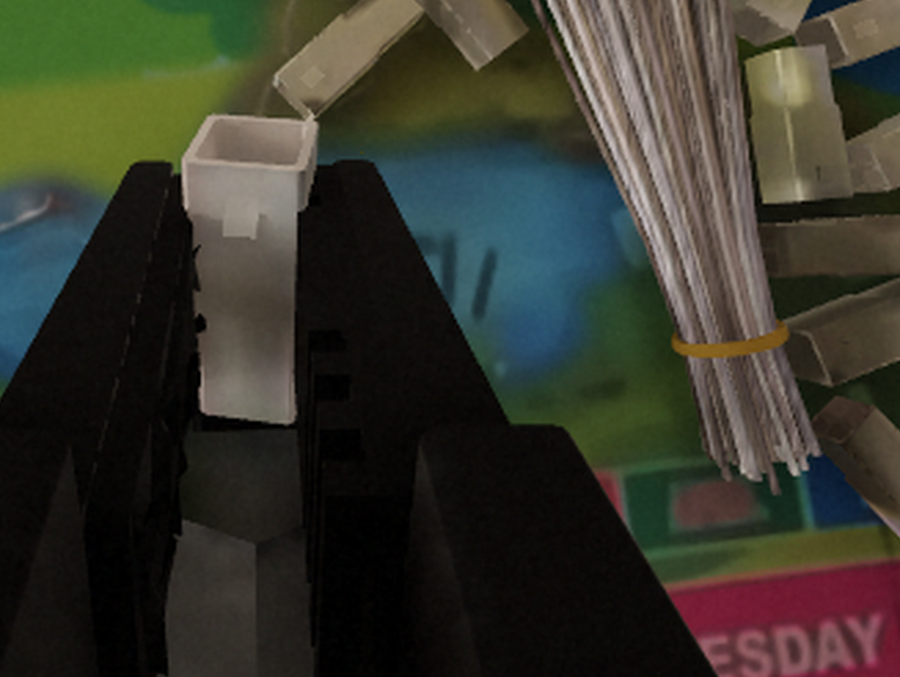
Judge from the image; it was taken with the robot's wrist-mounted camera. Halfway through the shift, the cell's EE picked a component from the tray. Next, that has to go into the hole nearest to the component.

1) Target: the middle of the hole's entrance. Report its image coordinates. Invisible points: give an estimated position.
[251, 399]
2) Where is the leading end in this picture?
[254, 385]
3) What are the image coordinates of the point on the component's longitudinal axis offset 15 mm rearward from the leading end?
[253, 255]
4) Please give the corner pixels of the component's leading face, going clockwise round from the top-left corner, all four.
[220, 350], [305, 360], [293, 425], [199, 413]
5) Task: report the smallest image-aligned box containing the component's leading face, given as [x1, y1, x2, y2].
[199, 350, 305, 425]
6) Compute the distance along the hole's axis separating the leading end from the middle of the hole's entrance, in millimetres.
3 mm
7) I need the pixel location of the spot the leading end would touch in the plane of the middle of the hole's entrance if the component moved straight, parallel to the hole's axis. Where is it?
[255, 410]
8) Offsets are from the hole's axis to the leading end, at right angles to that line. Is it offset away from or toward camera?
Toward
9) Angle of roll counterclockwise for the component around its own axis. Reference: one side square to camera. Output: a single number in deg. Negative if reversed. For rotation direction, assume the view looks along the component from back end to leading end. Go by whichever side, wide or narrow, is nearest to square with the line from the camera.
-11
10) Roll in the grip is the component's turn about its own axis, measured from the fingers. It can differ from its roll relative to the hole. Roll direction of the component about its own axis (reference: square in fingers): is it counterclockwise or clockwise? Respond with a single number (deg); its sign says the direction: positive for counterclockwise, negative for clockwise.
-10
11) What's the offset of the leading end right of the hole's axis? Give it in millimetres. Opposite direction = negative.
0
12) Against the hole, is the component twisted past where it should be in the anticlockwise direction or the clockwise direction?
clockwise
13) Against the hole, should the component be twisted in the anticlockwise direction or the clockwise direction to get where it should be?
anticlockwise
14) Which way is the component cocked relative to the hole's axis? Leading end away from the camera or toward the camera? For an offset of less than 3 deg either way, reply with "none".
Away
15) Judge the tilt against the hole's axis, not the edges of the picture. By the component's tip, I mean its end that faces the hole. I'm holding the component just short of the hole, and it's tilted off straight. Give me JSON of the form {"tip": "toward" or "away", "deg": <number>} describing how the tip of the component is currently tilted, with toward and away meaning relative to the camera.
{"tip": "away", "deg": 17}
